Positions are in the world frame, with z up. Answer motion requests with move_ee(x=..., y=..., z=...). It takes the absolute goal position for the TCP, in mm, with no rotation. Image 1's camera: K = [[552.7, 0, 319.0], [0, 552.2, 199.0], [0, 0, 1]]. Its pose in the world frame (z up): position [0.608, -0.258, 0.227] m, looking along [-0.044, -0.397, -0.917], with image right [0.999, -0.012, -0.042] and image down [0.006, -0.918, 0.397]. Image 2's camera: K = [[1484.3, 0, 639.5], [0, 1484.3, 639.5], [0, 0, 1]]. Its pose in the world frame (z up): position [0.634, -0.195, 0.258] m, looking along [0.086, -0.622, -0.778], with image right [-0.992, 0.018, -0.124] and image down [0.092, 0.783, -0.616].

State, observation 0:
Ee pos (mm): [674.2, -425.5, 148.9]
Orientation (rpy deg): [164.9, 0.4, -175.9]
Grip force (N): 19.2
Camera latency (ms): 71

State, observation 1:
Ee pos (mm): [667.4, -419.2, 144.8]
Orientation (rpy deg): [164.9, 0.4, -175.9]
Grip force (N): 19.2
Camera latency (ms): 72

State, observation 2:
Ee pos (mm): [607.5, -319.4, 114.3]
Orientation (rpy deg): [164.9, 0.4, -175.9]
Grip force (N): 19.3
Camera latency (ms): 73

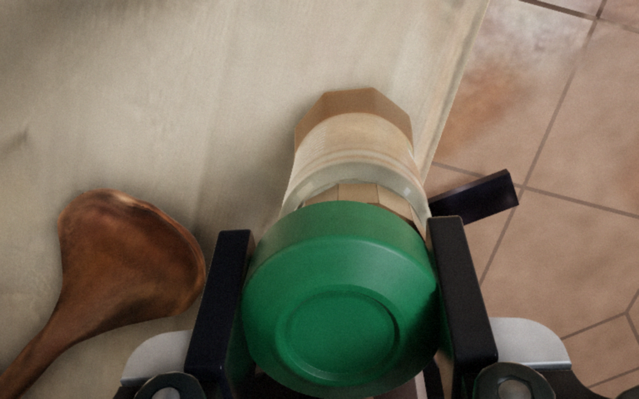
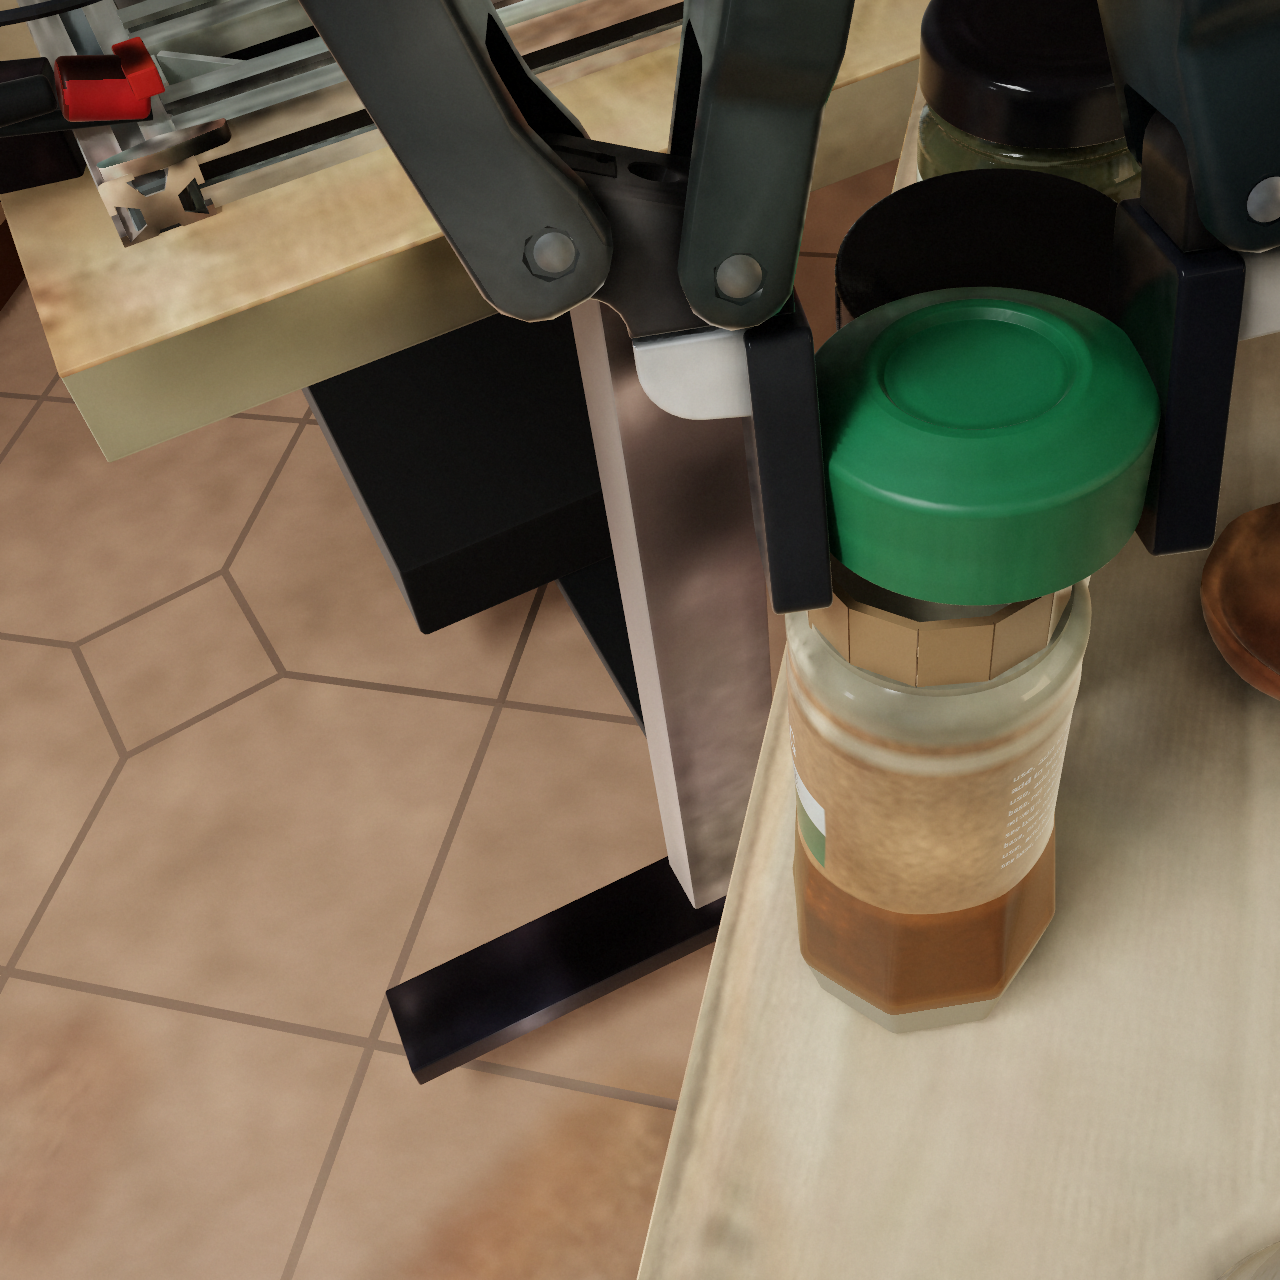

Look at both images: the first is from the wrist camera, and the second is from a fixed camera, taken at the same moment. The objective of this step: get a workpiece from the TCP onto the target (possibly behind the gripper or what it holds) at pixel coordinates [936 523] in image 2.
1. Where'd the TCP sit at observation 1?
[667.4, -419.2, 144.8]
